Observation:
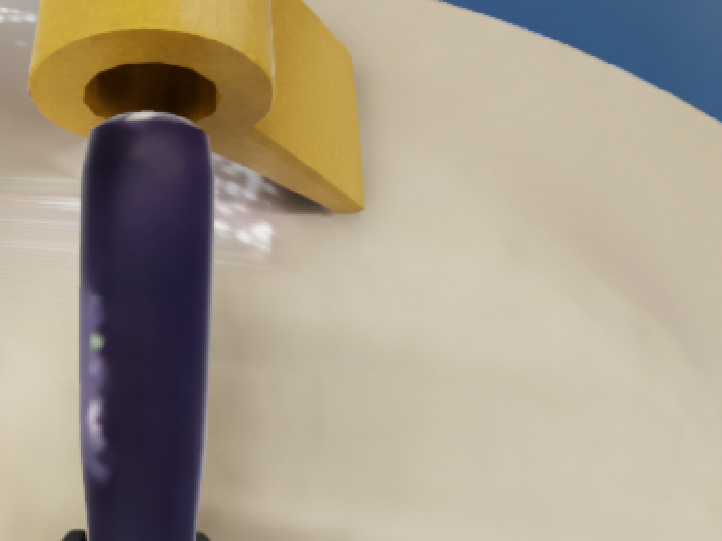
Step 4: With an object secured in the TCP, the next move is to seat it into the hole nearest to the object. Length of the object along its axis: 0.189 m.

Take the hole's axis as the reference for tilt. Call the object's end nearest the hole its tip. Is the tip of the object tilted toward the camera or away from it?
toward
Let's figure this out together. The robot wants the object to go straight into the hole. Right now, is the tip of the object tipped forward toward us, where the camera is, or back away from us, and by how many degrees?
Forward toward us, 13 degrees.
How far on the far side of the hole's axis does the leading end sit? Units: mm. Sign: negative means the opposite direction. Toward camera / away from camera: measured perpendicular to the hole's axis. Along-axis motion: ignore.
-3.9
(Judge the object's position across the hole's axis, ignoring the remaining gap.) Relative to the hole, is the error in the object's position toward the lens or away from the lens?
Toward the lens
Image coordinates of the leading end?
(149, 120)
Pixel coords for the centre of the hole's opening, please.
(151, 98)
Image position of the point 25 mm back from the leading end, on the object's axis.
(144, 267)
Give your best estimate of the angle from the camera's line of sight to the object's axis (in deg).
76
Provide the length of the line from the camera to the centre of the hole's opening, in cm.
10.5 cm
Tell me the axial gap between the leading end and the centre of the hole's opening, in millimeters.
6.6
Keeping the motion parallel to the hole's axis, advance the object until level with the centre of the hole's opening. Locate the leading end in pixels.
(151, 87)
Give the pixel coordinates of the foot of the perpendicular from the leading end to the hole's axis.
(149, 130)
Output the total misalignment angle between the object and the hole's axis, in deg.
13
